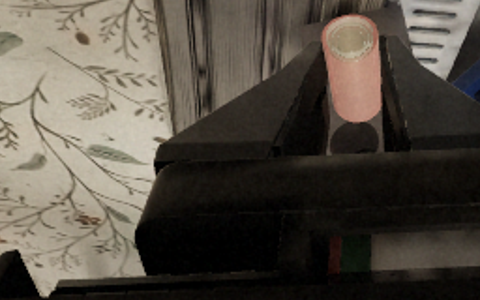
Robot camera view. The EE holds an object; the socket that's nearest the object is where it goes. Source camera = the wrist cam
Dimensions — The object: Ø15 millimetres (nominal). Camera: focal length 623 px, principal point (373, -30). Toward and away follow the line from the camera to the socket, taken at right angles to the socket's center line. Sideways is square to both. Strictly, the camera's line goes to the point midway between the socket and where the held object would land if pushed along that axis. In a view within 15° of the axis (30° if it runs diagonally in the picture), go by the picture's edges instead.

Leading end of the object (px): (357, 99)
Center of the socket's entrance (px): (354, 143)
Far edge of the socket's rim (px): (346, 122)
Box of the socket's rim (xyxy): [329, 120, 378, 166]
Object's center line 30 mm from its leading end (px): (351, 47)
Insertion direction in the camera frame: [0.18, 0.67, 0.72]
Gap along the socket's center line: 29.7 mm
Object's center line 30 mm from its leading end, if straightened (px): (335, 40)
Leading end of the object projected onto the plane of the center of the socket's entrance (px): (375, 145)
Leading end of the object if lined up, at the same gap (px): (334, 96)

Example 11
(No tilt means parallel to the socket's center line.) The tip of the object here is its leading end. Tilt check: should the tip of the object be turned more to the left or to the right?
right

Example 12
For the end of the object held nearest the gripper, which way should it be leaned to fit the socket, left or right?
left

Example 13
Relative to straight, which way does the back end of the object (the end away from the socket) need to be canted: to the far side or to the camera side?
Far side

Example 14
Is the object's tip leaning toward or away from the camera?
It's leaning away from the camera.

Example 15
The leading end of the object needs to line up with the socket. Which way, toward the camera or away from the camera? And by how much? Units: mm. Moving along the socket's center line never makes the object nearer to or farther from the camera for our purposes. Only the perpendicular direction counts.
Away, 4.2 mm

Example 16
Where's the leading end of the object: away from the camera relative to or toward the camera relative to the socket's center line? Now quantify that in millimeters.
Toward, 4.2 mm

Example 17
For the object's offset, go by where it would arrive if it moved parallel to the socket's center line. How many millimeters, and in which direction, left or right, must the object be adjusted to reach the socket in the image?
6.2 mm, left

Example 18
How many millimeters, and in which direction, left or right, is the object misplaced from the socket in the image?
6.2 mm, right
